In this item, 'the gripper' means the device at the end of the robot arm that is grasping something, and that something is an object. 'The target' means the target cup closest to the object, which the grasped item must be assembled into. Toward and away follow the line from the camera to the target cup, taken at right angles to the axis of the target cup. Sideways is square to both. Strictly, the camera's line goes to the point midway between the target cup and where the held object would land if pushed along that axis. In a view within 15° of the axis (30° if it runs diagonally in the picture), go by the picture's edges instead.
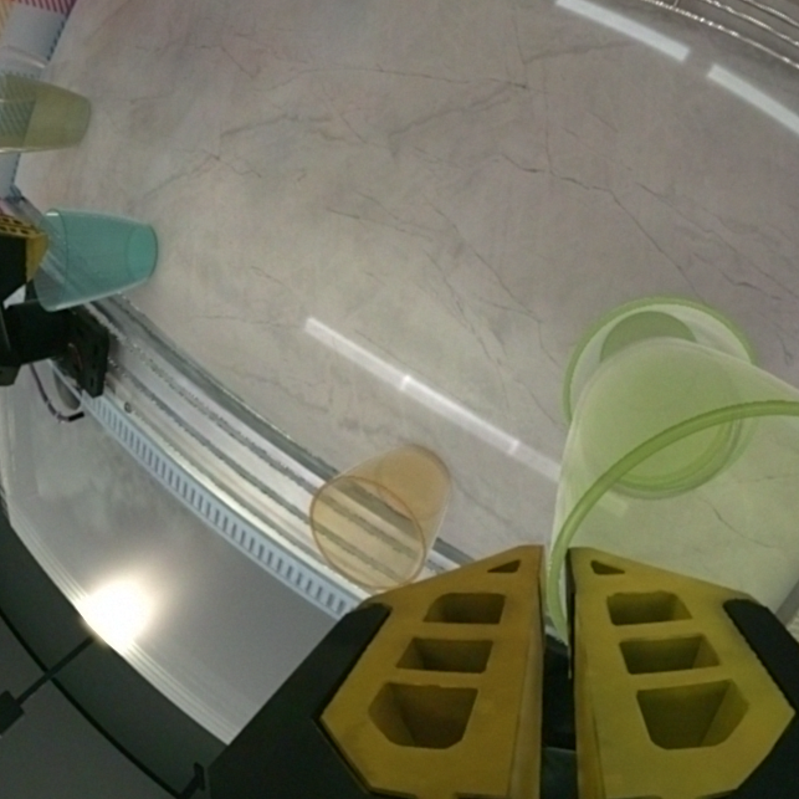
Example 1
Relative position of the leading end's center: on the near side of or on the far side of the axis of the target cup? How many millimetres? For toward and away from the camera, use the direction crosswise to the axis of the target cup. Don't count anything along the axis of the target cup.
Near side, 7.4 mm
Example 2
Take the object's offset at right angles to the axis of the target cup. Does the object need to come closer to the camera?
No.
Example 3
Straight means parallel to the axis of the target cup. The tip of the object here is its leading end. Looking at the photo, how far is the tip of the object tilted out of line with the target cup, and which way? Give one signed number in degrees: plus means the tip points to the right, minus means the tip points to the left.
-5.2°
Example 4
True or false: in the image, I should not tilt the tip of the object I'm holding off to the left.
True
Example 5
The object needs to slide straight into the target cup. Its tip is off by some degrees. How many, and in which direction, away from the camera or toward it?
9.2 degrees, toward the camera.
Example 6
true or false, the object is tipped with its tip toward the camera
true
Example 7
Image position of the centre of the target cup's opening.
(665, 401)
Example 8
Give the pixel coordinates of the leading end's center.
(656, 414)
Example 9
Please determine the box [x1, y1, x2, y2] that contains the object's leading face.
[576, 335, 732, 483]
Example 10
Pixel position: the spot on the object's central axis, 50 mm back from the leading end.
(698, 498)
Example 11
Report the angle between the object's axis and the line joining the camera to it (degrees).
27.1°
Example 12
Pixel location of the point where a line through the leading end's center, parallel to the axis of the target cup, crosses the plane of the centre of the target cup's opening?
(649, 387)
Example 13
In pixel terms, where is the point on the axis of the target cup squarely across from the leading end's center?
(675, 430)
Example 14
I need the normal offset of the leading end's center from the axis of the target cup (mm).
8.7 mm
